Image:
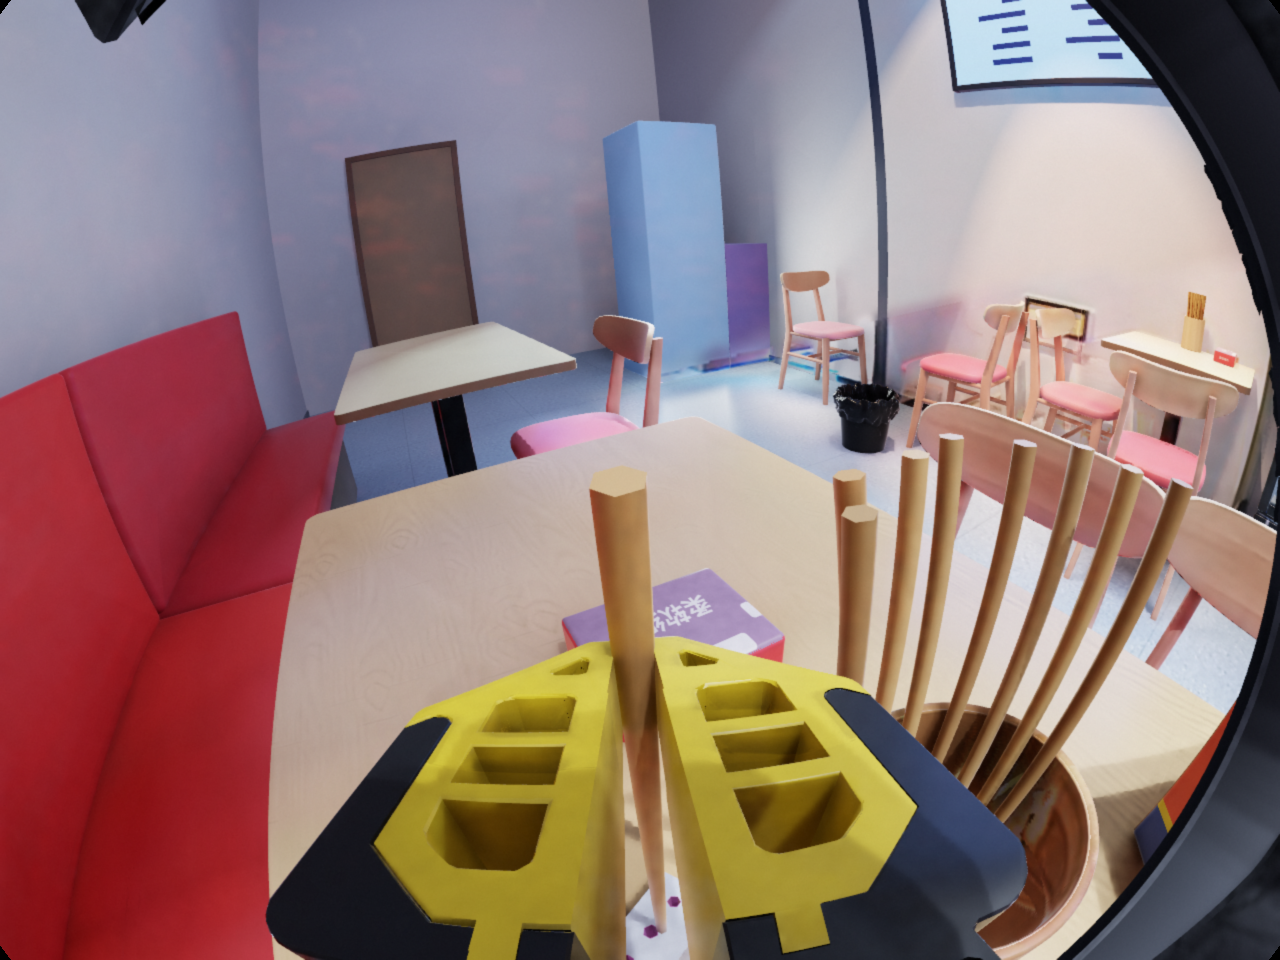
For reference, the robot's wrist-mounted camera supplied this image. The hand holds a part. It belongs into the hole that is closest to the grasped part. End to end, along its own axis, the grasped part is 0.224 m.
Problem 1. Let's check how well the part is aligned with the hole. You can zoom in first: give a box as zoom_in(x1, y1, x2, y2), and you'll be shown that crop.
zoom_in(610, 860, 710, 960)
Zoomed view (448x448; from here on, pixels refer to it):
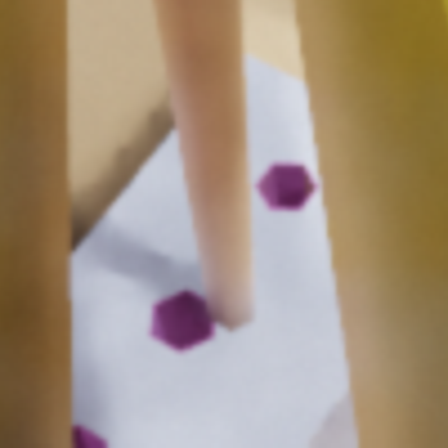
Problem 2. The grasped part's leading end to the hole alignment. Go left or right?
Left
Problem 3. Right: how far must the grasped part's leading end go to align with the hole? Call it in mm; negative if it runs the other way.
-5
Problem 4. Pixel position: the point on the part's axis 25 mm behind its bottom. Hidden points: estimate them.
(226, 253)
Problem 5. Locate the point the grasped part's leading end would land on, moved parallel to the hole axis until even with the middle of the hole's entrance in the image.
(232, 312)
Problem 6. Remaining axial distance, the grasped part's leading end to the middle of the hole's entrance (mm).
1 mm
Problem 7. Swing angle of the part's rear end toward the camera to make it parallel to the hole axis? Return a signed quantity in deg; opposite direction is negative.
-5
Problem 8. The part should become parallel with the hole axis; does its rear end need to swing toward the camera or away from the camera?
Away
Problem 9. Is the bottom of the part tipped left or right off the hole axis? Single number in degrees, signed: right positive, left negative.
-1
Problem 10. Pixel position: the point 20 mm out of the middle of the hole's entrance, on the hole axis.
(168, 262)
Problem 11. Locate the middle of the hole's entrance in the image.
(183, 321)
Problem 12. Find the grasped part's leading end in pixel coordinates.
(232, 310)
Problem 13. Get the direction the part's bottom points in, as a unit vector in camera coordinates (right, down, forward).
[0.05, 0.86, 0.50]
